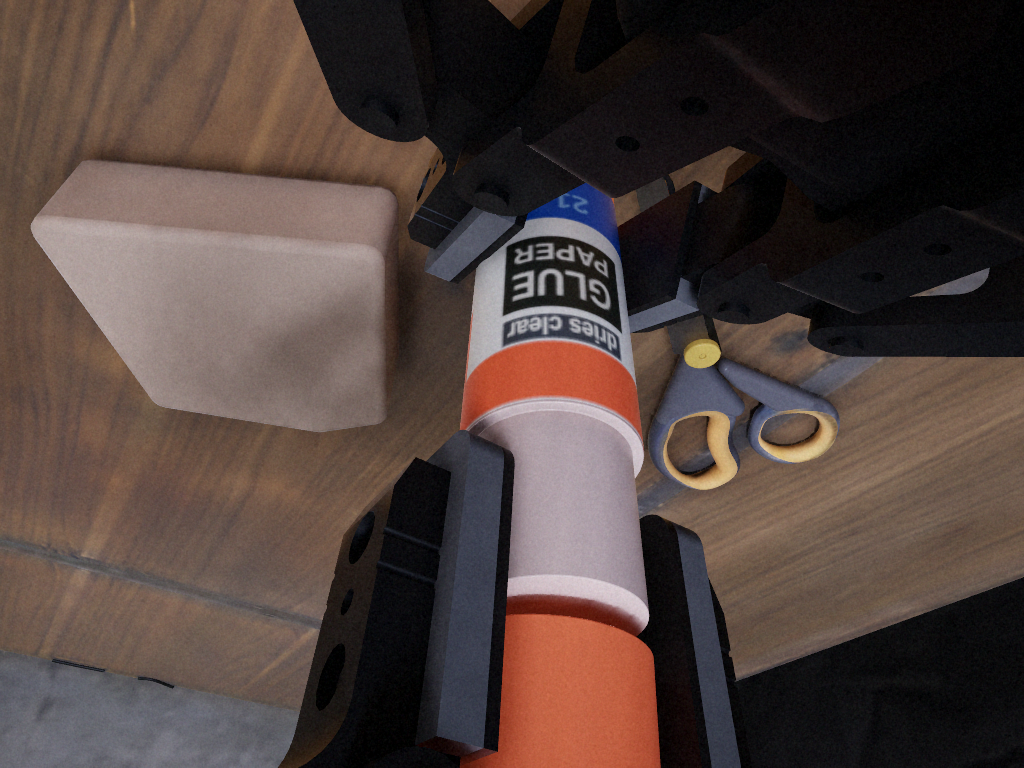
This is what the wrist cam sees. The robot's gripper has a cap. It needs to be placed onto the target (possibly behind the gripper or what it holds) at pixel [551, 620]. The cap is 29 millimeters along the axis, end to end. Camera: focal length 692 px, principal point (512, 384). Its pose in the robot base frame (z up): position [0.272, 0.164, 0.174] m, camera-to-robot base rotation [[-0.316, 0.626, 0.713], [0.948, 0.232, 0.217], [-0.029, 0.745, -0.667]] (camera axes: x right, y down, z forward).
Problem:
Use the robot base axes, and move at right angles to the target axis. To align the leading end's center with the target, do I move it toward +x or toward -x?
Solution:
-x

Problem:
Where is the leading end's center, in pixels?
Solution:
(544, 657)

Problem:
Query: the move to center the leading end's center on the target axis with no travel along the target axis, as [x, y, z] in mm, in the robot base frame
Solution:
[-4.8, -0.9, 0.0]

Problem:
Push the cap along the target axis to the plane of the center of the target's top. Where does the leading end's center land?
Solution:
(544, 635)

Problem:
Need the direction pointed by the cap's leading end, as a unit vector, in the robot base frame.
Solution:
[-0.02, 0.03, -1.00]

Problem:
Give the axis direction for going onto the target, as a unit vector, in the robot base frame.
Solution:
[0.00, 0.00, -1.00]

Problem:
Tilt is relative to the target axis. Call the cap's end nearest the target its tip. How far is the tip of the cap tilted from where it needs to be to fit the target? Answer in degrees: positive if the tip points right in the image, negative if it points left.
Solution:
+2°

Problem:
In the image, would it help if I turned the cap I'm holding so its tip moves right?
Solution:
No

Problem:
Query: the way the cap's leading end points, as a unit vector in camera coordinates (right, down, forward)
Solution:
[0.06, -0.75, 0.66]

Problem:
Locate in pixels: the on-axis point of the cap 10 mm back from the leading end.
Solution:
(541, 744)

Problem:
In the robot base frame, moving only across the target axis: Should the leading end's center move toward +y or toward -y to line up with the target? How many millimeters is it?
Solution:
0.9 mm -y

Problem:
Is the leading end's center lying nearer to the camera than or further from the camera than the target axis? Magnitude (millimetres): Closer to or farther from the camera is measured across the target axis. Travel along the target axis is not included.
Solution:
4.8 mm further

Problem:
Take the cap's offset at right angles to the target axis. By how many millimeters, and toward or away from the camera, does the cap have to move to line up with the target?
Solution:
4.8 mm toward the camera.
